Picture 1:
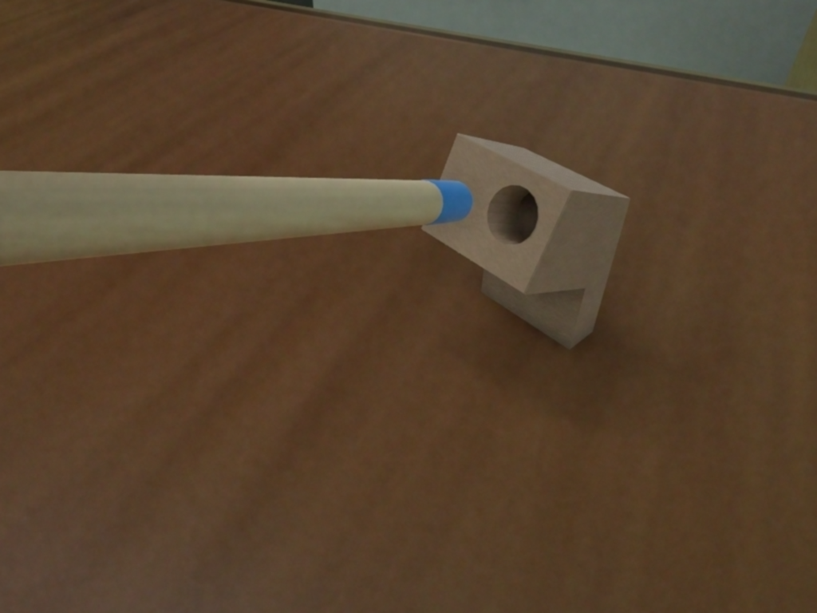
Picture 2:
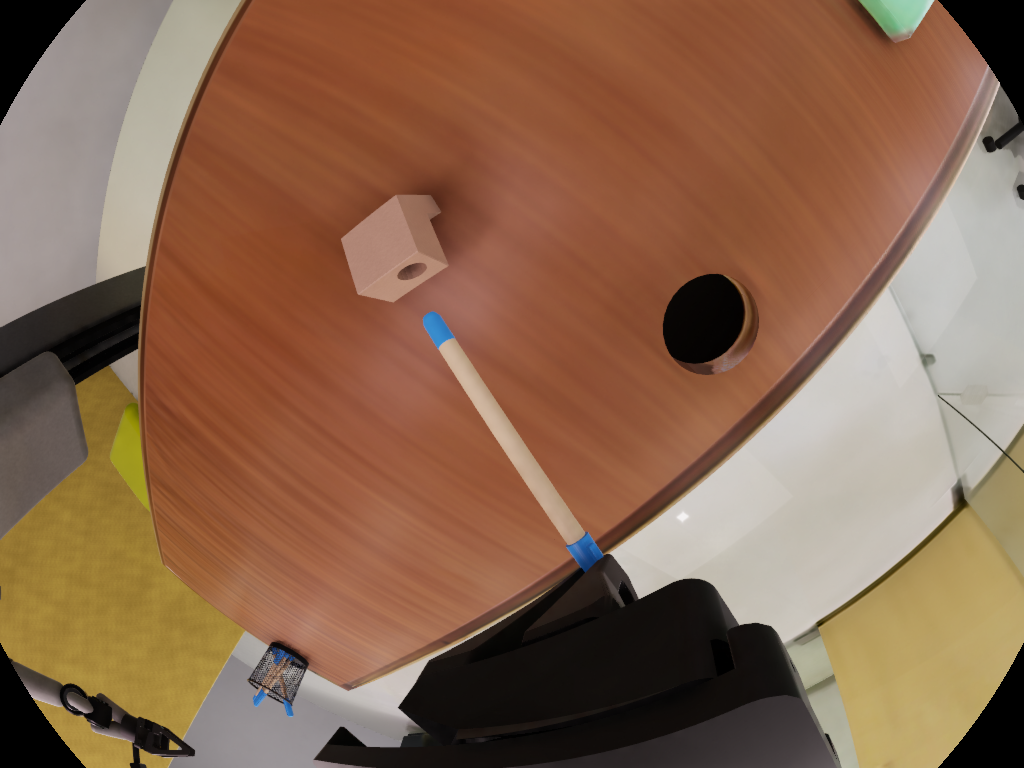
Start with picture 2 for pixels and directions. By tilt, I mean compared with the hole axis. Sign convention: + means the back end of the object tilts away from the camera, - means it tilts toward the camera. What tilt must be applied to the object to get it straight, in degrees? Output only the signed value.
+6

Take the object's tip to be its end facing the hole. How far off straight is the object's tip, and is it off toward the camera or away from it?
6°, away from the camera

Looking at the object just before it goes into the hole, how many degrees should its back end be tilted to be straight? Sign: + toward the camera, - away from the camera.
-6°

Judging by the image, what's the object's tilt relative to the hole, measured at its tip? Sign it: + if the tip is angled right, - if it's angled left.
-10°

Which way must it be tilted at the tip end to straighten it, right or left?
right

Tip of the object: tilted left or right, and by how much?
Left by 10°

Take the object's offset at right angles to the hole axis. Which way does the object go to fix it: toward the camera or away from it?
Away from the camera, 2.8 mm.
